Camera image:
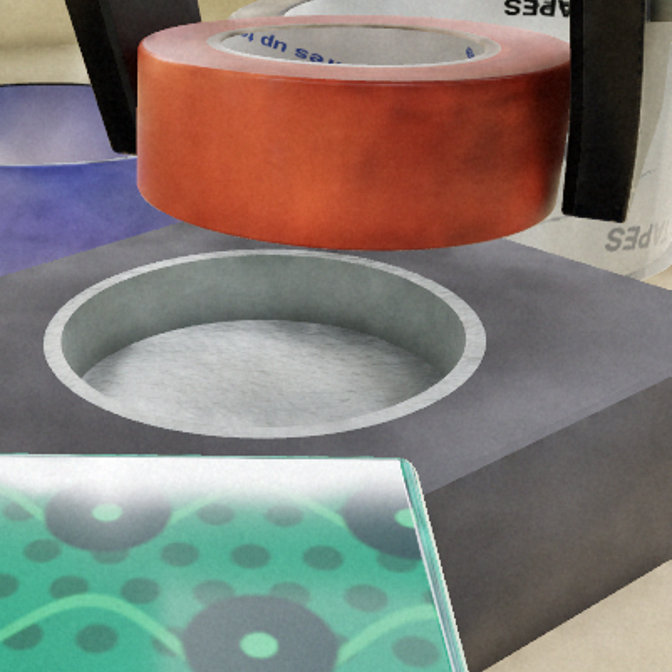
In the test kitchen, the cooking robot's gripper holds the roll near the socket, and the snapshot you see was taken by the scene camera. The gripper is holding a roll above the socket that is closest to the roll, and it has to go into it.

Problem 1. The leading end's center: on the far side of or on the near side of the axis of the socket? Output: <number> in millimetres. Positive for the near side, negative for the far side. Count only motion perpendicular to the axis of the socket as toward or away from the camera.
-5
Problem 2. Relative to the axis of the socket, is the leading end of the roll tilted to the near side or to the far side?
Near side
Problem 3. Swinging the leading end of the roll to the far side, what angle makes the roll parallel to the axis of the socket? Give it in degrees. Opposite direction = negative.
3
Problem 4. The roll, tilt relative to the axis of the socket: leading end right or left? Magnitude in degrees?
4° left
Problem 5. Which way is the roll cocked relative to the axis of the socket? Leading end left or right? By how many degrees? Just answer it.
4° left
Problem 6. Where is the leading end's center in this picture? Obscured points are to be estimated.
(337, 186)
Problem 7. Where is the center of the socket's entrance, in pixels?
(256, 327)
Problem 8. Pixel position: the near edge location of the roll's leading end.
(345, 252)
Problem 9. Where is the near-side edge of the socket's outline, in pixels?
(248, 427)
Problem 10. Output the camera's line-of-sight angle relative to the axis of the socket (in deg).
64
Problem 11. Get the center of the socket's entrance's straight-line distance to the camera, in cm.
15.9 cm
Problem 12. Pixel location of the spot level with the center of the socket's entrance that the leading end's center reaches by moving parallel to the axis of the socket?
(334, 312)
